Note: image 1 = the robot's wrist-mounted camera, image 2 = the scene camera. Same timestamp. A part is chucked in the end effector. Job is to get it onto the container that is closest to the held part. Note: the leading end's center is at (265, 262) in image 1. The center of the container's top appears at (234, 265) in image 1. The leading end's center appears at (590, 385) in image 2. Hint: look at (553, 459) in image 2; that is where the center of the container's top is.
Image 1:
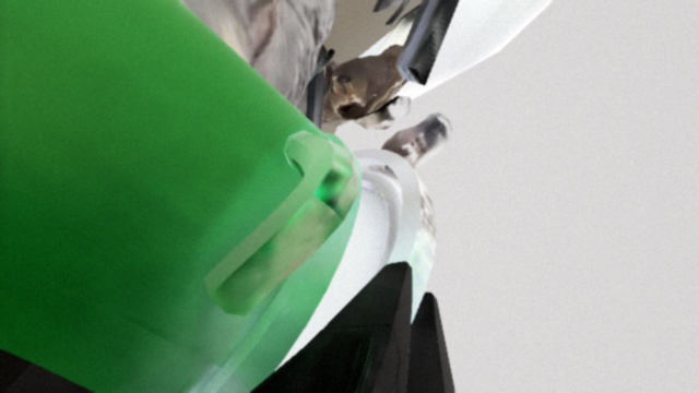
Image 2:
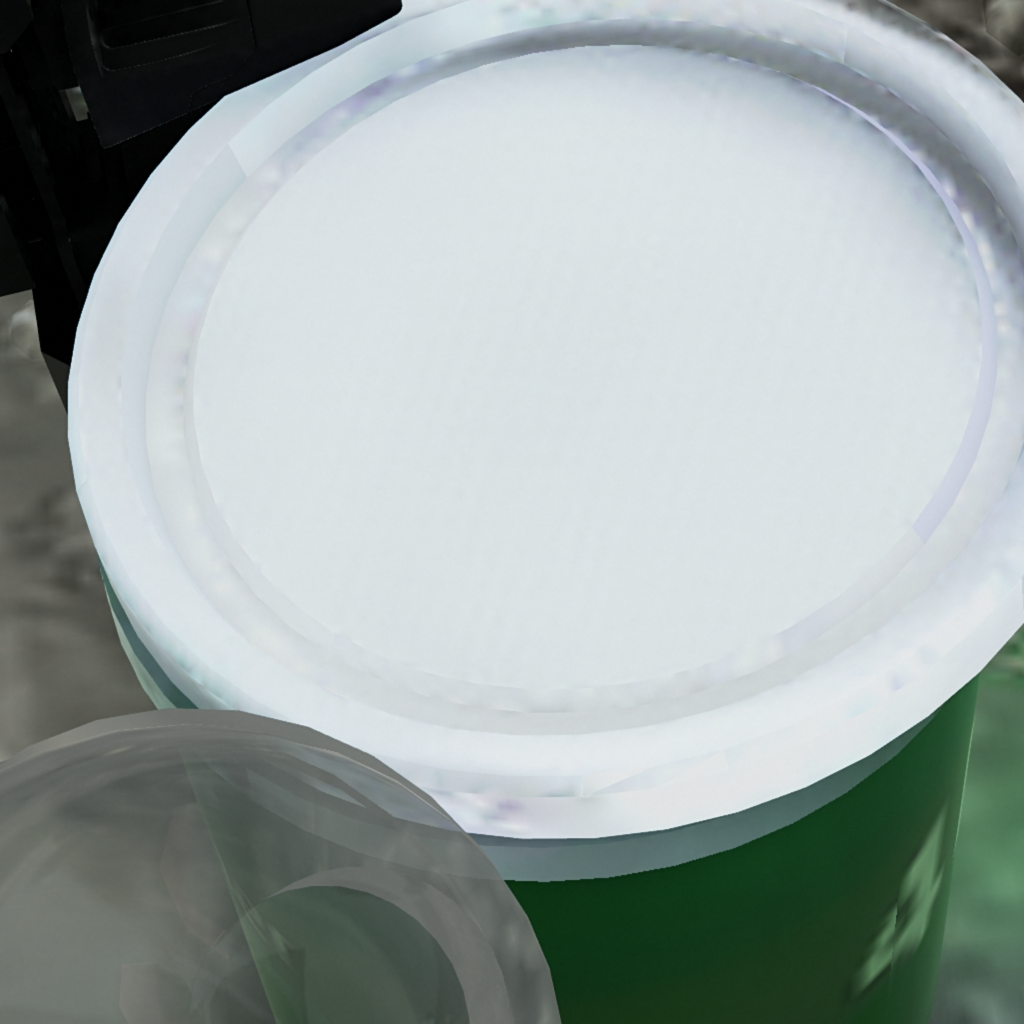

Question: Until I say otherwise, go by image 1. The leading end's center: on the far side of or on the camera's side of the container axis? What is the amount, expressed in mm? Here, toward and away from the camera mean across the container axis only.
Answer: 1.3 mm to the camera's side

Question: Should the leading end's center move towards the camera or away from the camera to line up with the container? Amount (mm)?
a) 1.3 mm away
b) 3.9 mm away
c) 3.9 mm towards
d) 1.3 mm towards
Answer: a

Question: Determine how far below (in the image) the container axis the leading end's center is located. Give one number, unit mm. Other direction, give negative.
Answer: -11.6

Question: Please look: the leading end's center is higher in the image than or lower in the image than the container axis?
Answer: higher

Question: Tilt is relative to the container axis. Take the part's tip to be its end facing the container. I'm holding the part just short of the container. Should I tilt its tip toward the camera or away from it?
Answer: Away from the camera.

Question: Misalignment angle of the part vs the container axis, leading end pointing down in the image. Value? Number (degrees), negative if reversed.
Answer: -6

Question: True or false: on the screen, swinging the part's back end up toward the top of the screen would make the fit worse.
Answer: False

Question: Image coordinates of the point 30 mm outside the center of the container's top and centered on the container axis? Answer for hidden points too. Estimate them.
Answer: (272, 289)

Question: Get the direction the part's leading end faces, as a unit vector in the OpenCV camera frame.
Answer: [-0.57, -0.70, -0.44]

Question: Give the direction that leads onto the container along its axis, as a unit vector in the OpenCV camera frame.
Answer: [-0.64, -0.62, -0.45]

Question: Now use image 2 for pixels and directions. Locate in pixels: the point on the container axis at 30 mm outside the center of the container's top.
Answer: (544, 366)

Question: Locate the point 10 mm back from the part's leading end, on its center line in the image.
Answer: (584, 357)

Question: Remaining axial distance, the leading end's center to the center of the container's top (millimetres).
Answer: 14.3 mm

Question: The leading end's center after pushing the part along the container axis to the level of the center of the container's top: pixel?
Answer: (594, 429)

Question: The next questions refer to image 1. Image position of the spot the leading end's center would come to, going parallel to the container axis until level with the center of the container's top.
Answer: (247, 249)
